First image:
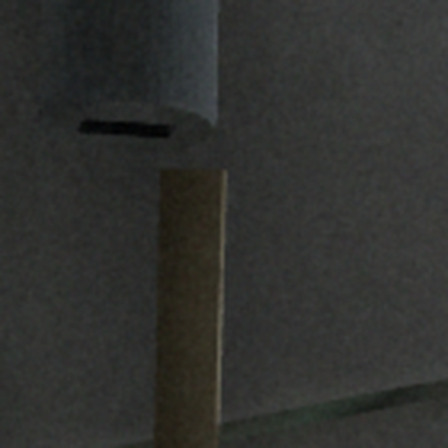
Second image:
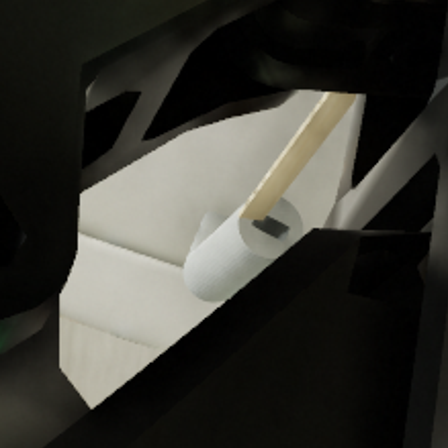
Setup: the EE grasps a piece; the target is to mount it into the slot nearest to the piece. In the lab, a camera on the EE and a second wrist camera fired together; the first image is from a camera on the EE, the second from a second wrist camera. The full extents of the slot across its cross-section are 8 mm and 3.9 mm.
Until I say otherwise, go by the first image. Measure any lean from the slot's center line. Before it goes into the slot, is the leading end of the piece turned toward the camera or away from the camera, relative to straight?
toward

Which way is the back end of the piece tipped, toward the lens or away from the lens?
Away from the lens

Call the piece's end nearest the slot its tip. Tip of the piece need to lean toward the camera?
No

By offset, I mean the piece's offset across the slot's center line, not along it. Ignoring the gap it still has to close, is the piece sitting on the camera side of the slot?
Yes

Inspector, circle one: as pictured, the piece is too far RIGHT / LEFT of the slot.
Right

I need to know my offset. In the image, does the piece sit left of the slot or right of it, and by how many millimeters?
Right of it, 5.6 mm
